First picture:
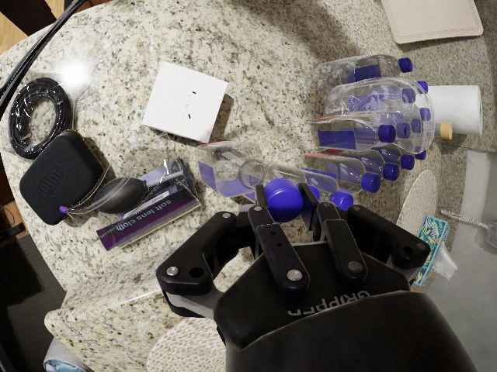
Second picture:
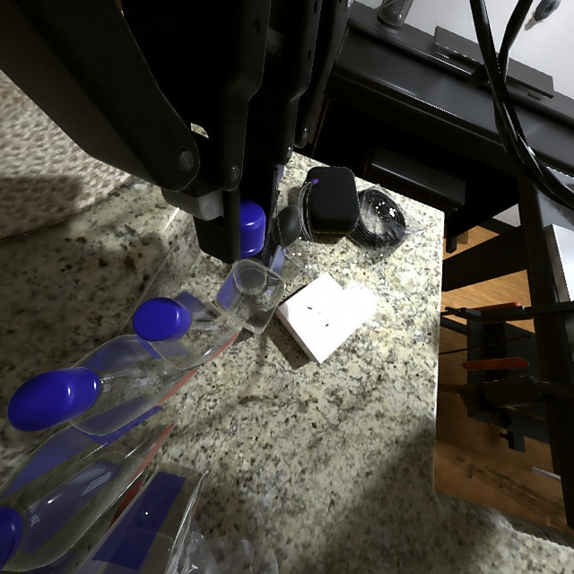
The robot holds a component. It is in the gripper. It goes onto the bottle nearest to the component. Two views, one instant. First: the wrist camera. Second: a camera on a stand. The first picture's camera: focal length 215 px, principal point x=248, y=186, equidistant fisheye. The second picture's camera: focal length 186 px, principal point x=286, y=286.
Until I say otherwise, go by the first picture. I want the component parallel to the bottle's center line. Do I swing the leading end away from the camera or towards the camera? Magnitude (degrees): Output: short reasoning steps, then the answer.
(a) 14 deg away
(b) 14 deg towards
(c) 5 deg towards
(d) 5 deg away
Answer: Leading end at x=279, y=195
20 mm back along its center line: x=284, y=207
If it were straight, that would be at x=294, y=202
The difference has a component of 5.1 px towards the camera
At about 1.06 px/mm, that's 5.1 / 1.06 = 4.8 mm
Its rear end leans asin(4.8 / 20) = 14° that way, so its leading end points away from the camera
Answer: b

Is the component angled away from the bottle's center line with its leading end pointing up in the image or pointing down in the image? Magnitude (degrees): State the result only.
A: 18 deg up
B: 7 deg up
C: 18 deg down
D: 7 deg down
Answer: A

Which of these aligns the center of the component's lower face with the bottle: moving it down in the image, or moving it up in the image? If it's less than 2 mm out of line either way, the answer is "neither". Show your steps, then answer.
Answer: Leading end at x=279, y=195, bottle at x=261, y=177
Gap along the axis ≈ 35.7 mm
Pushed straight on, it lands at x=260, y=186
Its miss has a component of 9.0 px down in the image
Scale that way ≈ 1.05 px/mm
Offset = 9.0 / 1.05 = 8.6 mm
Answer: Up

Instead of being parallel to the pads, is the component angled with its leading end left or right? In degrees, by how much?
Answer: 1 deg left
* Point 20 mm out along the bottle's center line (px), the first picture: x=271, y=181
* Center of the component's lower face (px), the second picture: x=237, y=240
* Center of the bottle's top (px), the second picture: x=250, y=272
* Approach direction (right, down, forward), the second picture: [-0.16, 0.29, 0.94]
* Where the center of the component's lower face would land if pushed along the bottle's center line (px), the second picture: x=241, y=265

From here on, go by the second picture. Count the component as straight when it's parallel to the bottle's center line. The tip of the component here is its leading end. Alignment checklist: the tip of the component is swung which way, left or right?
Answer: left

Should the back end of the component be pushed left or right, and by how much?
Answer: Left, 6°

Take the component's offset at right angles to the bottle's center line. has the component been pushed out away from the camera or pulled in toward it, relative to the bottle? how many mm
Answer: pushed out away from the camera, 7.0 mm
